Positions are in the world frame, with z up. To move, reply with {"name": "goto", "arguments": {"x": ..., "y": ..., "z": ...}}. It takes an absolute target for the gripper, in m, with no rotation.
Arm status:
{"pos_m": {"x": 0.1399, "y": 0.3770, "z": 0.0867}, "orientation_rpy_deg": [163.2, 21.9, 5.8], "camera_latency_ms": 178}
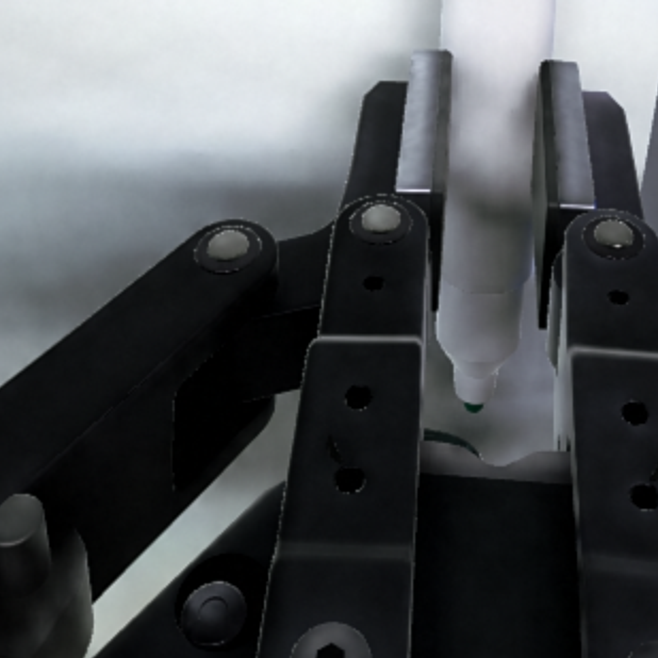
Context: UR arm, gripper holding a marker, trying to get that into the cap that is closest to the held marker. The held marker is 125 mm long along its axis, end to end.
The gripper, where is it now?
{"x": 0.1399, "y": 0.3770, "z": 0.0867}
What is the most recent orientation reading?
[163.2, 21.9, 5.8]
